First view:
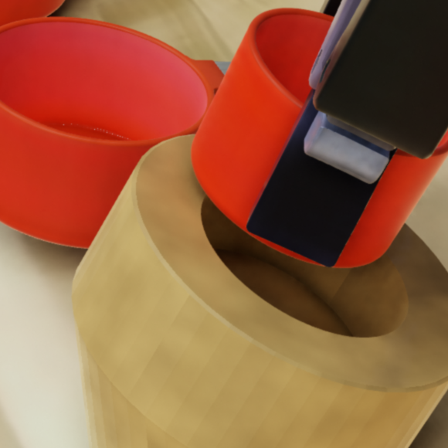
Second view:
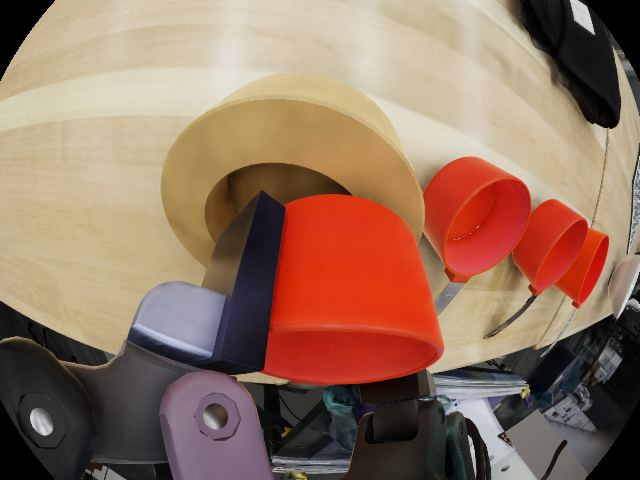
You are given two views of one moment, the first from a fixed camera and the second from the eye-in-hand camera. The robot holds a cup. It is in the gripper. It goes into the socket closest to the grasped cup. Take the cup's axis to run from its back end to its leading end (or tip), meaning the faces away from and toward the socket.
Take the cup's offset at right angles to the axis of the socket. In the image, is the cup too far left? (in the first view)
Yes
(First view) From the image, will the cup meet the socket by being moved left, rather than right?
No
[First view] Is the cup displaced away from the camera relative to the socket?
Yes
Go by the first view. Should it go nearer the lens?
Yes
